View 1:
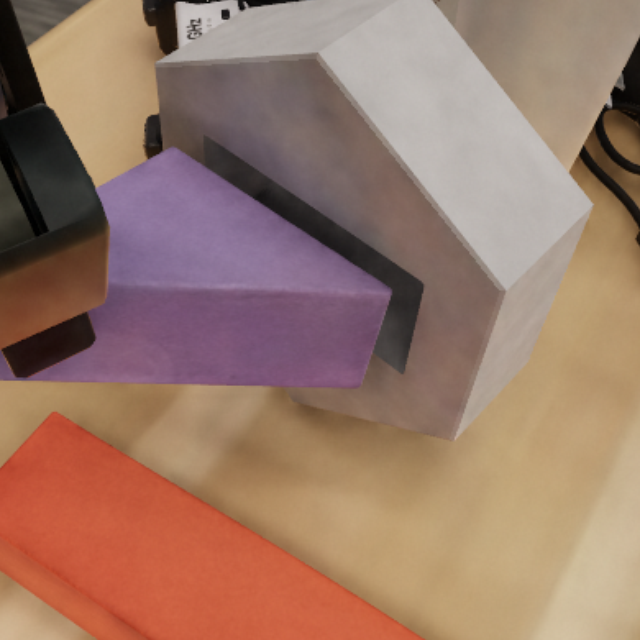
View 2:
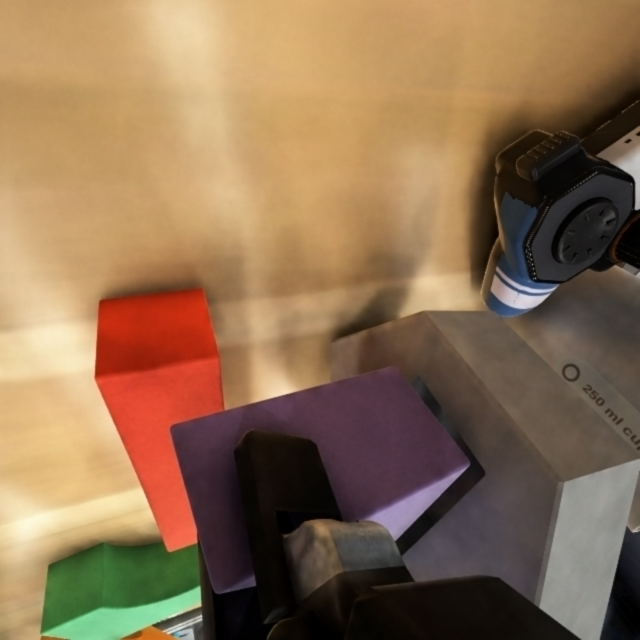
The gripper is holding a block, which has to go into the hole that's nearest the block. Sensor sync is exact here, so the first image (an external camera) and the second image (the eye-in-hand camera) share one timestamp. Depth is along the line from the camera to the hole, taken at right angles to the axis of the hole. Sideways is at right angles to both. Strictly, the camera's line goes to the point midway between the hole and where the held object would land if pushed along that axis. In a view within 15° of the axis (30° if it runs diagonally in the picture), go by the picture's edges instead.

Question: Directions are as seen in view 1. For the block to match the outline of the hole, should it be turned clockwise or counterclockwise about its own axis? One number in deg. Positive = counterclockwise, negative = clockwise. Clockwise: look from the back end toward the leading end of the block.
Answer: 2
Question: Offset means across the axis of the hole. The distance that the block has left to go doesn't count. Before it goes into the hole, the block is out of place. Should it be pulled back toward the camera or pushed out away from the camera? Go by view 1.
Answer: Pulled back
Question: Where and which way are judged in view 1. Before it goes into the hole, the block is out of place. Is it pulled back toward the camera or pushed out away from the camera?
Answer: Pushed out
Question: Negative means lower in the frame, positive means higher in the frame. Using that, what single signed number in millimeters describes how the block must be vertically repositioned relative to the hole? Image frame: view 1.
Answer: -3.8 mm
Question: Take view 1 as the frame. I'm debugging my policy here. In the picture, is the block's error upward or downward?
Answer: Upward
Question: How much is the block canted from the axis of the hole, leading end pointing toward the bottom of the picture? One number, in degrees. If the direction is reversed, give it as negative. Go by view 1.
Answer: 1
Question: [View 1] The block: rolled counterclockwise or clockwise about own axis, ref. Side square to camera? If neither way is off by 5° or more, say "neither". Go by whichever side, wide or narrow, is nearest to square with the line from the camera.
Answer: Counterclockwise
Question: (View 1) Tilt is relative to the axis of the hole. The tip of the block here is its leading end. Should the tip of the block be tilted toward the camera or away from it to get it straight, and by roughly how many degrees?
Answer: Toward the camera, 9°
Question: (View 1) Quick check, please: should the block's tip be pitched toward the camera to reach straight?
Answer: Yes
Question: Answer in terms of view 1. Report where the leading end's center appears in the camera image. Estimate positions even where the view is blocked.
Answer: x=267, y=263
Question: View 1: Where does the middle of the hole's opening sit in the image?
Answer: x=302, y=253
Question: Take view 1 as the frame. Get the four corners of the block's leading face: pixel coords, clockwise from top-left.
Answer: x=173, y=142, x=395, y=288, x=362, y=385, x=166, y=244
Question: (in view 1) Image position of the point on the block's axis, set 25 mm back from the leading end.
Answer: x=205, y=310
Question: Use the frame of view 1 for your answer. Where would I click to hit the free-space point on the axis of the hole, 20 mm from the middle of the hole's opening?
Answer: x=251, y=294
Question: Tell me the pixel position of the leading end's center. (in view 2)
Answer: x=388, y=467
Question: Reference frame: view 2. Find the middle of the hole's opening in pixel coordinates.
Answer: x=401, y=478
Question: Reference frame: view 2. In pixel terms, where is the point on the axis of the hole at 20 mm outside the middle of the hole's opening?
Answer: x=357, y=488
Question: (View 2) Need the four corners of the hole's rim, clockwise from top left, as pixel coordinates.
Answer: x=418, y=373, x=486, y=473, x=386, y=571, x=349, y=481
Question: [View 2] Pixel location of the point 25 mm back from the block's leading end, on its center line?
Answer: x=332, y=492
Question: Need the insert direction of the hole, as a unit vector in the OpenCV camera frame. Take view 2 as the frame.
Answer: [0.90, -0.01, 0.45]
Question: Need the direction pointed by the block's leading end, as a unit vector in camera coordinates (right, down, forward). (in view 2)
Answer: [0.85, -0.14, 0.50]
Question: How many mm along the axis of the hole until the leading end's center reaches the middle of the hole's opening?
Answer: 7.7 mm
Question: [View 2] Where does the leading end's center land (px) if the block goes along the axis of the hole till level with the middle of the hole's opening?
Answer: x=404, y=464
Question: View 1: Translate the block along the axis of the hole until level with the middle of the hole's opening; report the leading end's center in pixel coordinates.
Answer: x=286, y=248
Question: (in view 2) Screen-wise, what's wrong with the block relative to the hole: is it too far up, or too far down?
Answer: It's too far up on the screen.
